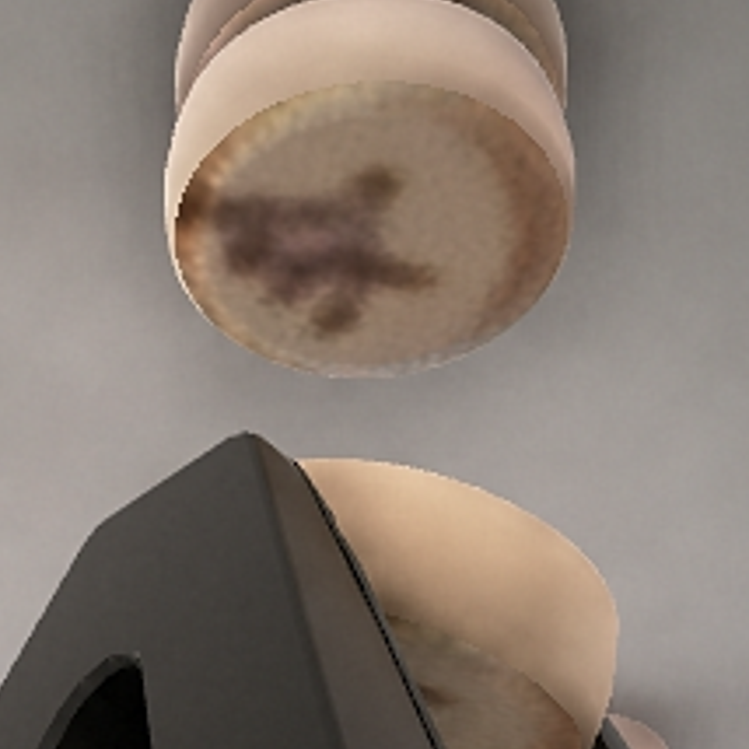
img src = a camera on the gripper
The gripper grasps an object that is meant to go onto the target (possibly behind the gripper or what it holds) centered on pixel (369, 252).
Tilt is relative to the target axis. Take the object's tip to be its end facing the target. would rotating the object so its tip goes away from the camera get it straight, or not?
yes
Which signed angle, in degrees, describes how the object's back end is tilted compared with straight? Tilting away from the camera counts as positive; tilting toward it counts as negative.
+6.6°
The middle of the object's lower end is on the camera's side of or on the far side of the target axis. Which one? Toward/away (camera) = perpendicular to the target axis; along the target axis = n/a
Far side
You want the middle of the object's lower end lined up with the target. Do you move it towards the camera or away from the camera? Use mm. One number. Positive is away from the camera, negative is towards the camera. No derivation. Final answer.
-8.5
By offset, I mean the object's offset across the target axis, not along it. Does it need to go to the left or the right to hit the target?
left
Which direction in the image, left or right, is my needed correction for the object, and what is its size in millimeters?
Left, 1.4 mm
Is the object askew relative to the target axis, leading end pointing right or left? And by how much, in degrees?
16.6° right
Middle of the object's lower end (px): [406, 567]
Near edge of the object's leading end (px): [395, 450]
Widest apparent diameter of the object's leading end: 428 px
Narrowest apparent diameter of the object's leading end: 199 px
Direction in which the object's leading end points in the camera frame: [0.30, -0.86, 0.42]
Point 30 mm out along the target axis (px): [384, 647]
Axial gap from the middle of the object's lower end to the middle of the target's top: 18.9 mm
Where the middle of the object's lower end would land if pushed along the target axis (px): [395, 343]
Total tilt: 17.9°
